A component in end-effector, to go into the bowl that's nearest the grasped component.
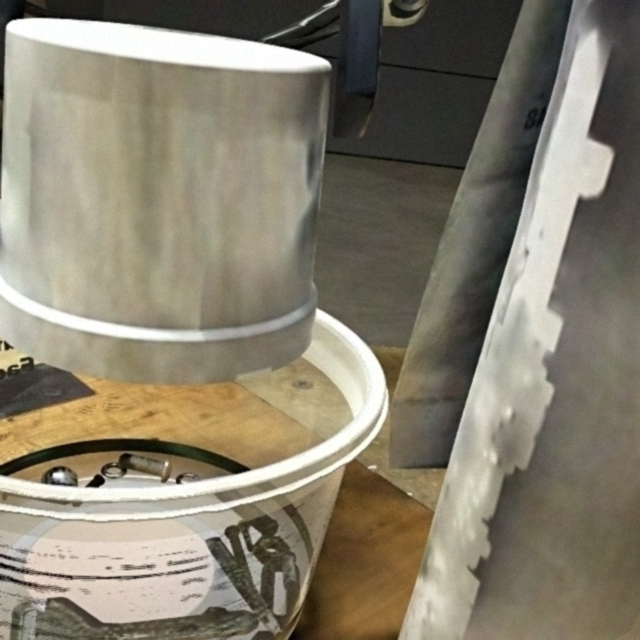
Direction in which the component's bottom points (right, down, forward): [-0.13, 0.92, 0.36]
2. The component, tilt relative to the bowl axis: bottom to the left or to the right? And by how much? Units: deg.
0 degrees
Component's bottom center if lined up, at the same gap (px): x=135, y=314
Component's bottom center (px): x=158, y=314
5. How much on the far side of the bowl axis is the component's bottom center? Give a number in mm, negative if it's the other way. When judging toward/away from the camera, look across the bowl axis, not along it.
0.4
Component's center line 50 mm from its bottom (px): x=173, y=87
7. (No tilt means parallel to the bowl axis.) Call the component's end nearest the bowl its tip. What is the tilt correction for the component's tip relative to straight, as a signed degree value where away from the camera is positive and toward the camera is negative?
+2°
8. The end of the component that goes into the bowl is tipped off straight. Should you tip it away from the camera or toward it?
away
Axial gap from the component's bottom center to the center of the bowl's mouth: 9.1 mm
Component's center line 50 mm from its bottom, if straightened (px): x=172, y=89
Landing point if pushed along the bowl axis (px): x=155, y=350
